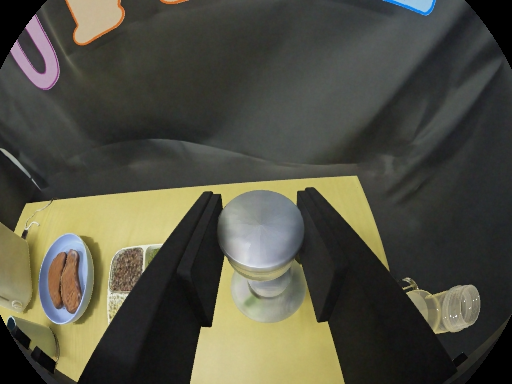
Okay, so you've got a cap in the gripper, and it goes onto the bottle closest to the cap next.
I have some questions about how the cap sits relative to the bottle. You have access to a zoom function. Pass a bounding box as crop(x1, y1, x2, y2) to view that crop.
crop(180, 200, 320, 340)
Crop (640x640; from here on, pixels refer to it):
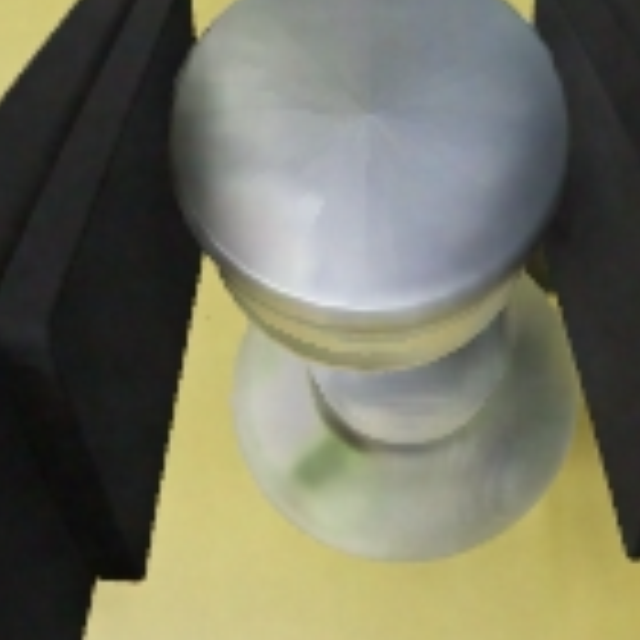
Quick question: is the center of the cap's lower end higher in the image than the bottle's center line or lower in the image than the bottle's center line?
higher
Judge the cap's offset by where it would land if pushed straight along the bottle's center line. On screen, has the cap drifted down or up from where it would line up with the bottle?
Up
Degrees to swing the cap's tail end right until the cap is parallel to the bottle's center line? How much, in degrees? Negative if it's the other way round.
-1.4
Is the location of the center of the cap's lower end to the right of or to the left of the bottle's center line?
left
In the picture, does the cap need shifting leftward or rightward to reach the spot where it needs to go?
It needs shifting rightward.
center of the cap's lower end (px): (371, 218)
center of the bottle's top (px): (408, 320)
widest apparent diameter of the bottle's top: 220 px
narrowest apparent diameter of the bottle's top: 205 px
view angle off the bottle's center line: 13.5°
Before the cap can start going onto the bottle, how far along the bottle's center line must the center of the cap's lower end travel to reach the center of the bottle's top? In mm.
Can't tell exactly when looking along the axis: probably 25 to 38 mm. A side view would help.
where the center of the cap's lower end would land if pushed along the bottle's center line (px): (378, 306)
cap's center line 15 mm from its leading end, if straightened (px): (365, 151)
